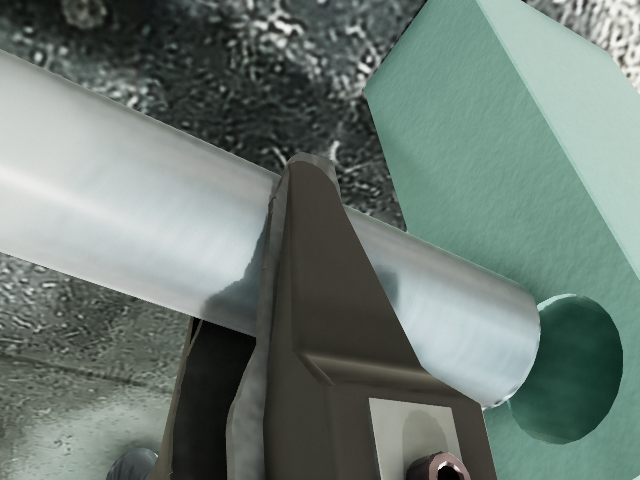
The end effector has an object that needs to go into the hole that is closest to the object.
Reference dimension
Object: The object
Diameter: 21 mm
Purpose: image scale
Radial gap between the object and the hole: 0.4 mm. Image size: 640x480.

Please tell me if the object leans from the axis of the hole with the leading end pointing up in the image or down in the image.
down

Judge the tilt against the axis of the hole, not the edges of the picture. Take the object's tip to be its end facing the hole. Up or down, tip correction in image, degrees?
Up 4°

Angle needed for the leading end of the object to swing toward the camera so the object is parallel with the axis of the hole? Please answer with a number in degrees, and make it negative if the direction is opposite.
-1

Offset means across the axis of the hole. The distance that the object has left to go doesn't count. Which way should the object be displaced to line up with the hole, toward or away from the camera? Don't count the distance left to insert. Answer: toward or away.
toward

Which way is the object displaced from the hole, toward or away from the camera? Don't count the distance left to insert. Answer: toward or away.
away
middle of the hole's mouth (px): x=558, y=367
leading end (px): x=488, y=343
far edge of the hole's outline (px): x=506, y=351
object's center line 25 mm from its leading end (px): x=359, y=293
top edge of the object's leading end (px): x=509, y=280
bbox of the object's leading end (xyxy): [443, 279, 540, 410]
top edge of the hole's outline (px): x=578, y=294
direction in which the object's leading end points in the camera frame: [0.83, 0.35, 0.43]
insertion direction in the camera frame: [0.84, 0.28, 0.45]
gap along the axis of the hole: 0.36 cm
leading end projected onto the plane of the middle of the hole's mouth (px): x=505, y=348
